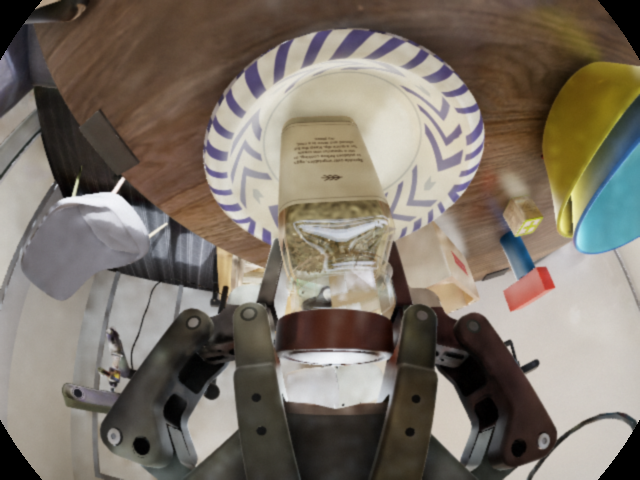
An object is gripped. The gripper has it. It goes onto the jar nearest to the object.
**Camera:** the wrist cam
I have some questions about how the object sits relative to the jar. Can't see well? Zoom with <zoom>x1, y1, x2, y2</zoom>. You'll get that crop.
<zoom>200, 200, 430, 430</zoom>
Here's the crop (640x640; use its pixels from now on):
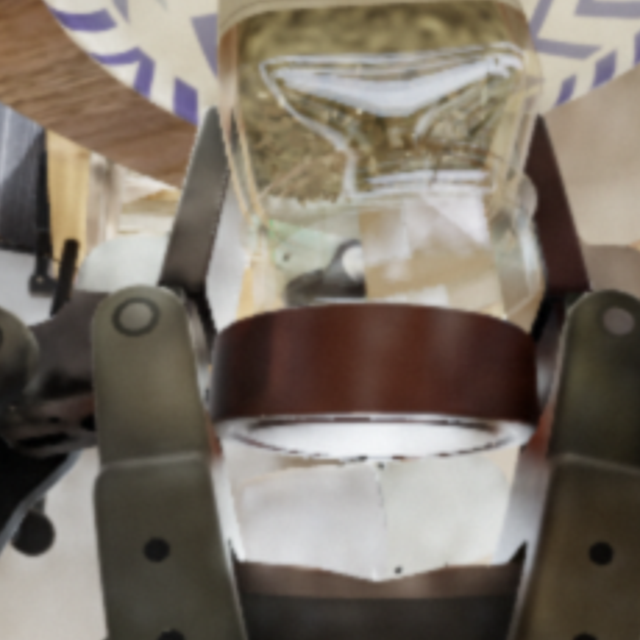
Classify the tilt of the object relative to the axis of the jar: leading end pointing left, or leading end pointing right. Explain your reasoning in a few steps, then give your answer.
Leading end at (373, 353)
10 mm back along its center line: (372, 425)
If it were straight, that would be at (381, 425)
The difference has a component of 9.6 px left
At about 7.75 px/mm, that's 9.6 / 7.75 = 1.2 mm
Its tail end leans asin(1.2 / 10) = 7° that way, so its leading end points right
Final answer: right
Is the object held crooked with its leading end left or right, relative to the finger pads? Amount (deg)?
0°
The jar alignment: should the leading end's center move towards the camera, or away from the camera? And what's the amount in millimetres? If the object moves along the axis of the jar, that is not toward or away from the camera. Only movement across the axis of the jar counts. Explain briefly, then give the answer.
Leading end at (373, 353), jar at (400, 310)
Gap along the axis ≈ 3.7 mm
Pushed straight on, it lands at (371, 327)
Its miss has a component of 12.9 px away from the camera
Scale that way ≈ 2.24 px/mm
Offset = 12.9 / 2.24 = 5.8 mm
Final answer: towards, 5.8 mm
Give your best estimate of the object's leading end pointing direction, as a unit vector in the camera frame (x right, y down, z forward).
[0.04, -0.82, 0.57]
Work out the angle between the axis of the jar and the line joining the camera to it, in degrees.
72°
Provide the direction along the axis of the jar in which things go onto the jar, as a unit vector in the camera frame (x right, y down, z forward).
[-0.09, -0.82, 0.57]
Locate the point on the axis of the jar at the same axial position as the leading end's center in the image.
(403, 337)
